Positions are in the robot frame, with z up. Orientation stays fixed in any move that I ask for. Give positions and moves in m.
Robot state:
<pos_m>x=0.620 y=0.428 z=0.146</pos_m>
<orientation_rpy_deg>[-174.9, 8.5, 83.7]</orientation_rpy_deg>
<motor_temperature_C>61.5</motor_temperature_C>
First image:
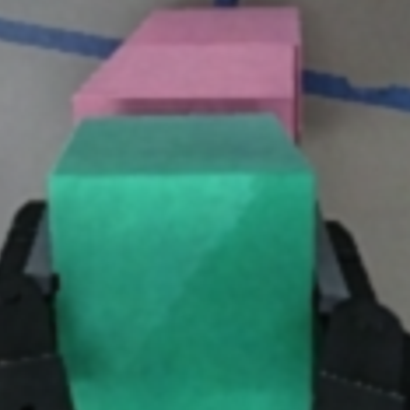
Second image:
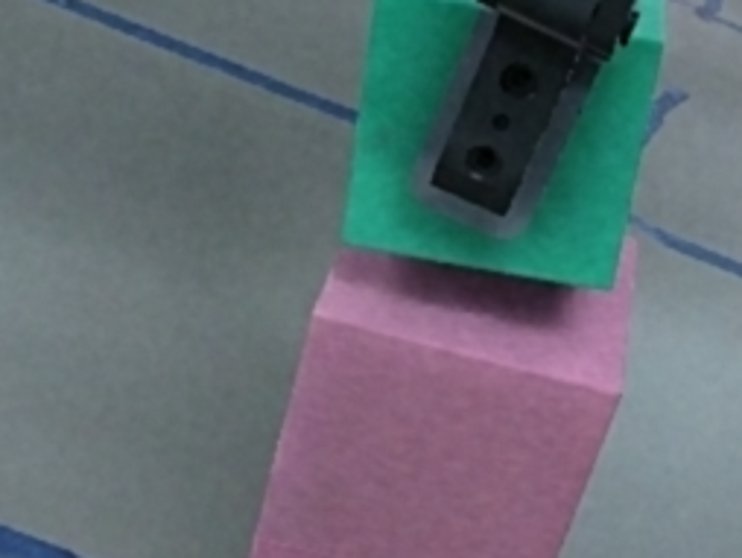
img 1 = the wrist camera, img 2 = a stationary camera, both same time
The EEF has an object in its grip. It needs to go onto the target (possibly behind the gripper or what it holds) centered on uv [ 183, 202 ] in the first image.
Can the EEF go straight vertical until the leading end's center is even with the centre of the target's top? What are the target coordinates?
x=0.620 y=0.428 z=0.135
